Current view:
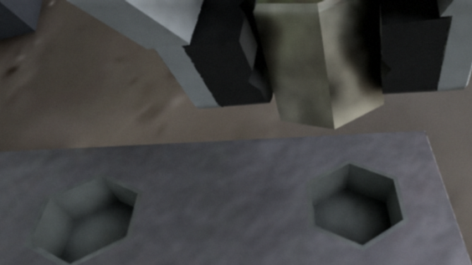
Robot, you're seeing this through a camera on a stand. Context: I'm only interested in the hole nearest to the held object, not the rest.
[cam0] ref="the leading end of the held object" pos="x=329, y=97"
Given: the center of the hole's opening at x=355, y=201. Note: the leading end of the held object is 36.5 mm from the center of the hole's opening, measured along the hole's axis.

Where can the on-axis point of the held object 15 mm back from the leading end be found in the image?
x=319, y=25
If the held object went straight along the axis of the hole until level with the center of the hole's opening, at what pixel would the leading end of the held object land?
x=325, y=194
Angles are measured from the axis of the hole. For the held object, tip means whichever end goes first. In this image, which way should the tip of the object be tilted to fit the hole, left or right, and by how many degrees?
Left, 9.9 degrees
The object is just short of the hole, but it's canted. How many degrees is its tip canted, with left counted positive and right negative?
-9.9°
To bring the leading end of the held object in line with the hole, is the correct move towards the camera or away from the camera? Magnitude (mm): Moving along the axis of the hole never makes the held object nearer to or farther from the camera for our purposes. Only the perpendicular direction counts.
towards, 1.1 mm
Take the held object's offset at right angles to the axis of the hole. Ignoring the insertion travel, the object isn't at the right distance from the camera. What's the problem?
It's too far from the camera.
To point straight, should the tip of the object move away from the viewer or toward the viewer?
away
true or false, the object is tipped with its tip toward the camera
true
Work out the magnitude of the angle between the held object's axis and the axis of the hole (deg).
14.1°
